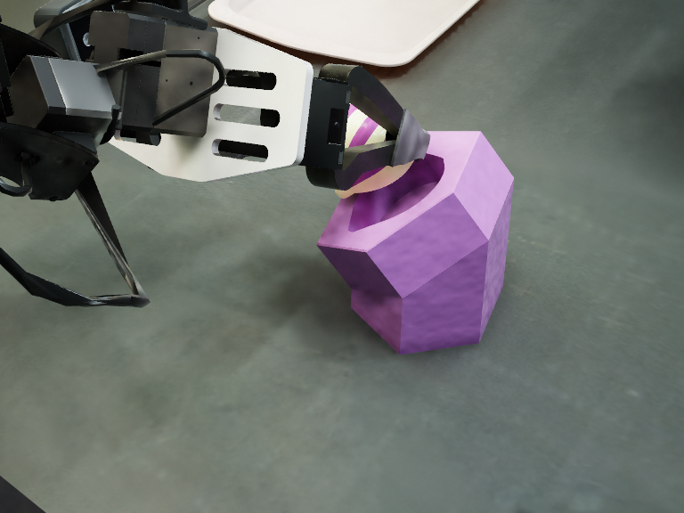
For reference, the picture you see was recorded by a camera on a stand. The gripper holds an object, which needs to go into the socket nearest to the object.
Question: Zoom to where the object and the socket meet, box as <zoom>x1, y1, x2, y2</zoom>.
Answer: <zoom>260, 70, 470, 280</zoom>
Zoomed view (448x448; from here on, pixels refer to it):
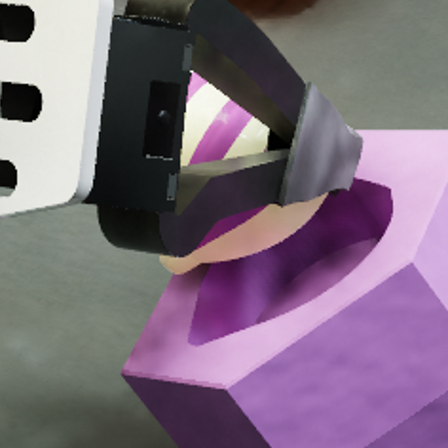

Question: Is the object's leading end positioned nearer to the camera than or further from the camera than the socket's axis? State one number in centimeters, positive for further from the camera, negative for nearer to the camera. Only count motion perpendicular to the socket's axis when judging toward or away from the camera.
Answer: 3.03

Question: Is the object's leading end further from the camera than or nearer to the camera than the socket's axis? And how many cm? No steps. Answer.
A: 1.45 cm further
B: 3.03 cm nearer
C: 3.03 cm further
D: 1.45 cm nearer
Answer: C

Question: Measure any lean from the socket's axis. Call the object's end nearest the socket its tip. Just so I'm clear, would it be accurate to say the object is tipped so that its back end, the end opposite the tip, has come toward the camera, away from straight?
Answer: Yes

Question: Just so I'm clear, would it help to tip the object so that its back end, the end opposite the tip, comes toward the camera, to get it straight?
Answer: No

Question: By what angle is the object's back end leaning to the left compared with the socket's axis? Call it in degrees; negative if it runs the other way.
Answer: 8

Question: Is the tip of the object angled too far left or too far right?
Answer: Too far right

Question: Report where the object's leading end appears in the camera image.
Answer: (248, 176)

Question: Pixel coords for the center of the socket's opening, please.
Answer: (291, 251)

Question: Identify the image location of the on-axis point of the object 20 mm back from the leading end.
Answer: (198, 129)

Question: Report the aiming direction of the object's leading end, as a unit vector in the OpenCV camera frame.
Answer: [0.58, 0.49, 0.65]

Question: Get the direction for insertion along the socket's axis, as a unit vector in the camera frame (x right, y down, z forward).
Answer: [0.58, 0.72, 0.38]

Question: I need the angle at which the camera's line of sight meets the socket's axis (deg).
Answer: 68°

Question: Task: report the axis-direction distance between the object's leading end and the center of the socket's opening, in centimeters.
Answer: 0.93 cm

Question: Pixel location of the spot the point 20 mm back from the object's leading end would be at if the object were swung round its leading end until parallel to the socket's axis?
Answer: (198, 110)

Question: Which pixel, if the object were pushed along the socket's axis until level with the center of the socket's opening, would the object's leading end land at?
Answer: (270, 206)

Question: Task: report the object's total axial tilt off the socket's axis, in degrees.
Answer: 20°
